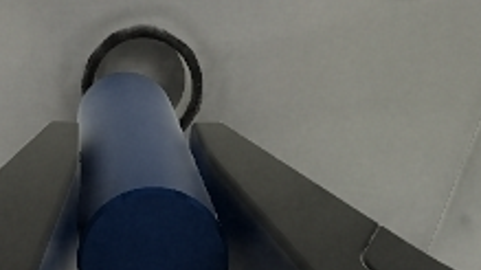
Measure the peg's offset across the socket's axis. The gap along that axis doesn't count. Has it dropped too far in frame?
Yes
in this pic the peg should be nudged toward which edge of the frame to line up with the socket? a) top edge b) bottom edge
a
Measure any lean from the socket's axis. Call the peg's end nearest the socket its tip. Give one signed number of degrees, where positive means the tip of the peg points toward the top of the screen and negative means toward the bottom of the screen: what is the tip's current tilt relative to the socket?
4
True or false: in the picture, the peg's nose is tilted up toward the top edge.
True
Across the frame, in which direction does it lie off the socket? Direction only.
left
